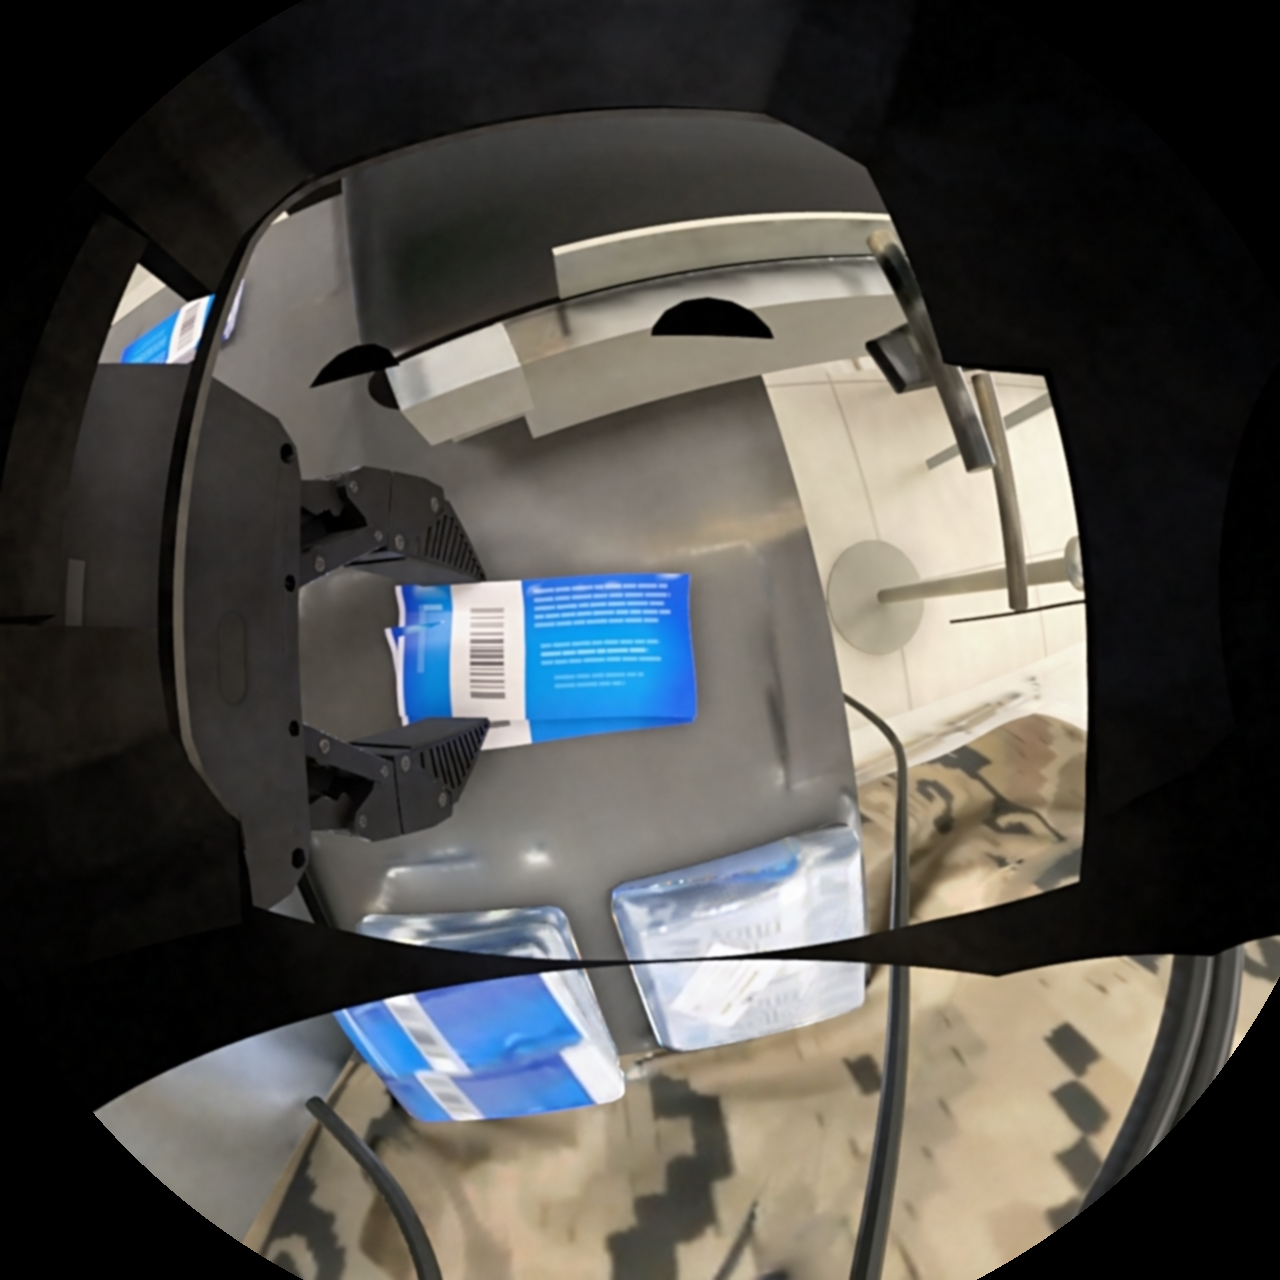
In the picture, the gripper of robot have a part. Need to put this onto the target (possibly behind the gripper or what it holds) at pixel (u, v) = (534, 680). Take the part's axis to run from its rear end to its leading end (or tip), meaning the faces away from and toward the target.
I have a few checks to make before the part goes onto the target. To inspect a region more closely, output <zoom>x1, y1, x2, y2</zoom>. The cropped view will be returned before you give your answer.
<zoom>250, 370, 830, 950</zoom>
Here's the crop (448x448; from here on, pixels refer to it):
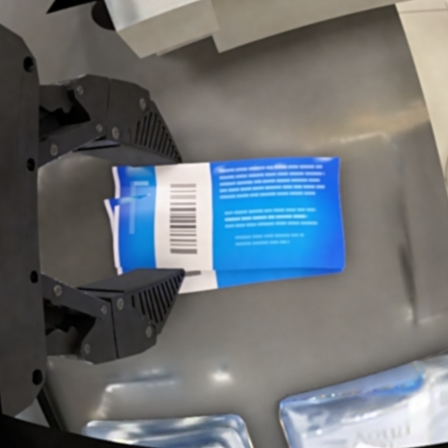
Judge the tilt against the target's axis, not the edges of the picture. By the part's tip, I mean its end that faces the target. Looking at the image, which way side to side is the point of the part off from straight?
Right
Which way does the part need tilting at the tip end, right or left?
Left
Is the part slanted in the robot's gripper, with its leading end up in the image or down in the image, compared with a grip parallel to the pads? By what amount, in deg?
Unclear from this view: probably between 14.0° up and 19.0° down. I'd look again from closer, or from another side.
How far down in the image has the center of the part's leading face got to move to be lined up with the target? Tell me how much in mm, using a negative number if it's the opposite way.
9.3
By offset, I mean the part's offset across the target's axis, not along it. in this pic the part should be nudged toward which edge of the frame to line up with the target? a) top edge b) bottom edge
b
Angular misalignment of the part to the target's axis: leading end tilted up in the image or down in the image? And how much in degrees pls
0.1° down
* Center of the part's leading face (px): (220,222)
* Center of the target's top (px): (220,239)
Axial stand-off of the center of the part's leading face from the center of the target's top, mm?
Unclear from nearly end-on: roughly 0 to 17 mm. A look from the side would settle it.
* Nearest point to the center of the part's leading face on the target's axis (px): (218,240)
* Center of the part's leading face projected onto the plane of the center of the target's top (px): (221,222)
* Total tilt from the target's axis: 4.5°
